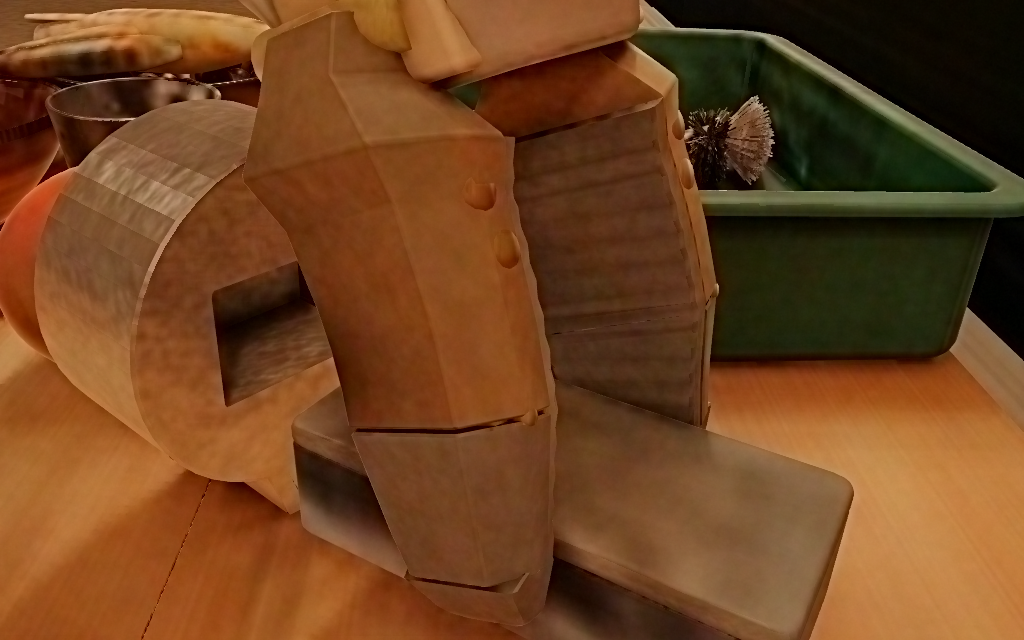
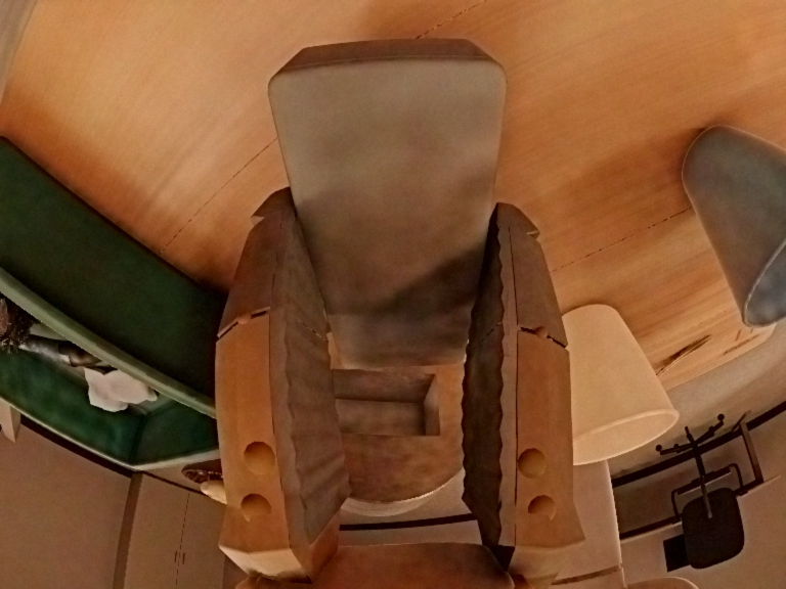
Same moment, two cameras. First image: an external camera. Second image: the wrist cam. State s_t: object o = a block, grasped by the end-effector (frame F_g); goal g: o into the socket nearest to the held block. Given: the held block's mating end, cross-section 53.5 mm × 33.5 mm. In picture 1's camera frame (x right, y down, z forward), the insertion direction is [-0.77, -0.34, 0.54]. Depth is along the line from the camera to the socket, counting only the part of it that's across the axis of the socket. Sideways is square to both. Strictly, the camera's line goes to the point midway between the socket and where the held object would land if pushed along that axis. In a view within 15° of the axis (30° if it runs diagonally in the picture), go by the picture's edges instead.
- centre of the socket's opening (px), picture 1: (302, 316)
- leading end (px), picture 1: (358, 423)
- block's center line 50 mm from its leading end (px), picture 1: (517, 488)
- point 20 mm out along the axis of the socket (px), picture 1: (350, 341)
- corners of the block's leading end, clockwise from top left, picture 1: (285, 419), (413, 331), (415, 426), (298, 524)
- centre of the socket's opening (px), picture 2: (384, 402)
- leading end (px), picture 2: (402, 337)
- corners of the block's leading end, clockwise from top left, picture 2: (349, 311), (452, 307), (461, 365), (345, 370)
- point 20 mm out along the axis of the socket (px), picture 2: (387, 383)
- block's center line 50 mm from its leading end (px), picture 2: (398, 258)
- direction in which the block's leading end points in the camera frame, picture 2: [0.05, 0.66, 0.75]
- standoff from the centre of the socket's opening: 28.5 mm
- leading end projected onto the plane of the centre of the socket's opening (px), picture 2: (395, 368)
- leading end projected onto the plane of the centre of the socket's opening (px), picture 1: (291, 384)
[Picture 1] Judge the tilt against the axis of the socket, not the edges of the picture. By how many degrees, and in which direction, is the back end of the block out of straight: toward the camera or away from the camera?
6°, away from the camera
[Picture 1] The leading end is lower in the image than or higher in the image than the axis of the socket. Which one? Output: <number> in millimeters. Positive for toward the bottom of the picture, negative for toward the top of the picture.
+18.3
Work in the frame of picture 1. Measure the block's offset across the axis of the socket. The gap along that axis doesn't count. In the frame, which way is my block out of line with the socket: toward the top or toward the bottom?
bottom
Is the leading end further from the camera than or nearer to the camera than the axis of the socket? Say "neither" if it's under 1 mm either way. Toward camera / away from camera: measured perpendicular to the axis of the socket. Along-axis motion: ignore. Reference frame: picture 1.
further
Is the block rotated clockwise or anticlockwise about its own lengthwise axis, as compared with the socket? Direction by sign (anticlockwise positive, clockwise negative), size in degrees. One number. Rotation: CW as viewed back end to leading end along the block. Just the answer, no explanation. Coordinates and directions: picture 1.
+1
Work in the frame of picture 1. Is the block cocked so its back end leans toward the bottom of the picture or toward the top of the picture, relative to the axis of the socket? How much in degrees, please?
up, 7°
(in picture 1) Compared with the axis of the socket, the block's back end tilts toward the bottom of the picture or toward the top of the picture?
up
